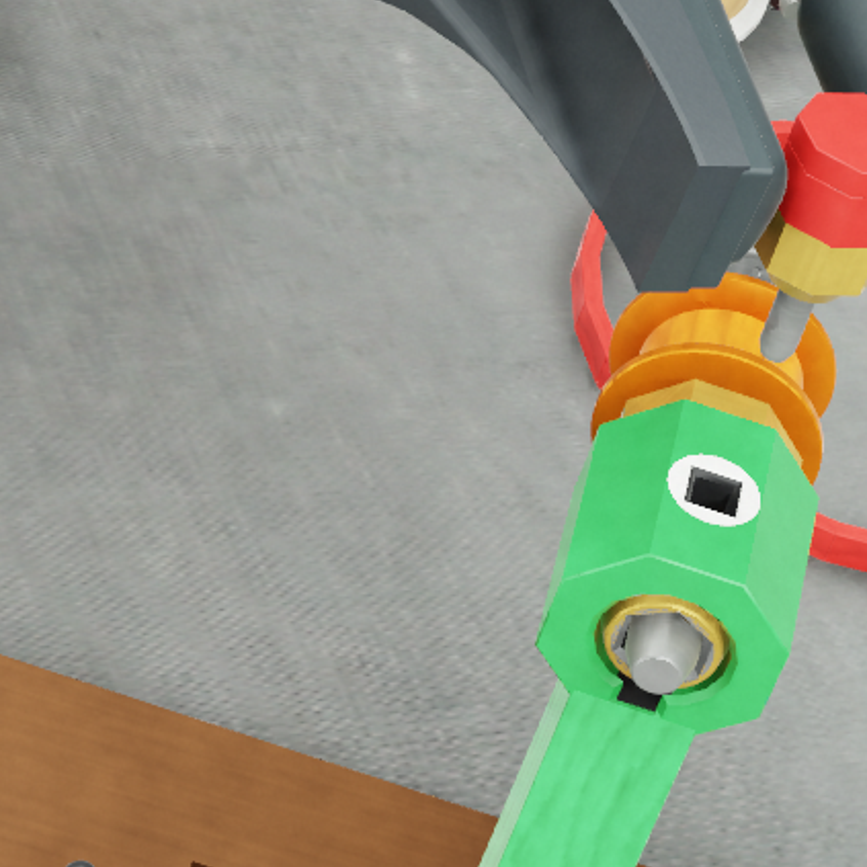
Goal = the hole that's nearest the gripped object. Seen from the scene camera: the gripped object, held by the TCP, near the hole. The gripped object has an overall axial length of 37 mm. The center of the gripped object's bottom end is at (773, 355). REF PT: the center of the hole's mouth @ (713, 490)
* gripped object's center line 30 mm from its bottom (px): (845, 176)
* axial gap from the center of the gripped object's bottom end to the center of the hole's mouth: 24.9 mm
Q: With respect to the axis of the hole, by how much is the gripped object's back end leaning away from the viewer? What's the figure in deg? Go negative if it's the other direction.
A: 4
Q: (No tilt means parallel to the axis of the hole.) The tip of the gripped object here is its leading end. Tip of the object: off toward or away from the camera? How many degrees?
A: Toward, 4°
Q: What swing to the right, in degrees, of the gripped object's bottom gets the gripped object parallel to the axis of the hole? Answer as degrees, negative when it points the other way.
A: -2
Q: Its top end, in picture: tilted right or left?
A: left
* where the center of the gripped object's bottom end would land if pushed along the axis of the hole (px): (714, 485)
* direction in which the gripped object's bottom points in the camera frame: [-0.27, 0.71, 0.65]
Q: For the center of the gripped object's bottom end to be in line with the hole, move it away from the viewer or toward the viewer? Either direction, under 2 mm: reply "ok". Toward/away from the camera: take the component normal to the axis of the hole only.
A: ok
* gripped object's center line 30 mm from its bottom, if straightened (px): (848, 186)
